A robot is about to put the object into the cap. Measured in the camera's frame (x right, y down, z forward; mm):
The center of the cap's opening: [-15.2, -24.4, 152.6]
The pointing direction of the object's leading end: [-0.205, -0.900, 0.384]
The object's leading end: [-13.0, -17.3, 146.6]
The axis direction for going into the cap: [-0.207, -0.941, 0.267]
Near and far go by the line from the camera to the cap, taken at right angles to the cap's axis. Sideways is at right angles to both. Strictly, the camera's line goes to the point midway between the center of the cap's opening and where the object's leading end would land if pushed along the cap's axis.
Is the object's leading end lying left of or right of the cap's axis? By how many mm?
0 mm
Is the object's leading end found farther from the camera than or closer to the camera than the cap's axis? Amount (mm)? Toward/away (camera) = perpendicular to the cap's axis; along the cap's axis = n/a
4 mm closer
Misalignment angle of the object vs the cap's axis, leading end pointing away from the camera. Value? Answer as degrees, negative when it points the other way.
7
